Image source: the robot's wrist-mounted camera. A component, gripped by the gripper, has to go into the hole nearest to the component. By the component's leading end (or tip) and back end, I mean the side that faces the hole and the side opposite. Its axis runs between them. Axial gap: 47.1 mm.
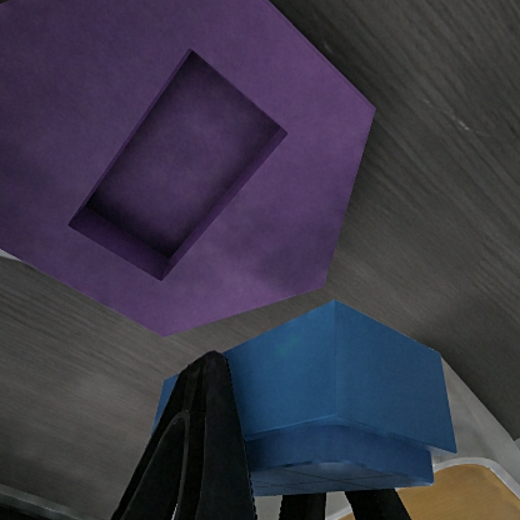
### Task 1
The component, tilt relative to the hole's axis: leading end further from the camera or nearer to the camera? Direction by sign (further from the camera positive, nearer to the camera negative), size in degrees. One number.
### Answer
-24

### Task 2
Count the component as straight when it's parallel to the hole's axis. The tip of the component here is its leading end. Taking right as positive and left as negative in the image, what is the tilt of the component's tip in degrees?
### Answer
2°

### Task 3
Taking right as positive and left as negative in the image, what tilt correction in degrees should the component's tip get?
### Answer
-2°

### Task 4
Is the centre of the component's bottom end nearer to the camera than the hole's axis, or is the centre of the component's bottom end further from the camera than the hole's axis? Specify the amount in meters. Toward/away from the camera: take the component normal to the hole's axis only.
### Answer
Further, 0.0239 m

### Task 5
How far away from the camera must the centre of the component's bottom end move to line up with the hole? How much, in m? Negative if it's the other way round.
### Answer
-0.0239
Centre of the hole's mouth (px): (173, 181)
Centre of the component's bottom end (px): (285, 368)
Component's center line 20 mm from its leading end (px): (279, 461)
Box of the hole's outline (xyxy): [67, 47, 288, 281]
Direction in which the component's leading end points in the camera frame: [0.06, -0.80, 0.60]
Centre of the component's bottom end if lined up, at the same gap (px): (131, 266)
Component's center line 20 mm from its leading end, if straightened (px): (291, 444)
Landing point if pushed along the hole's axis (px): (277, 263)
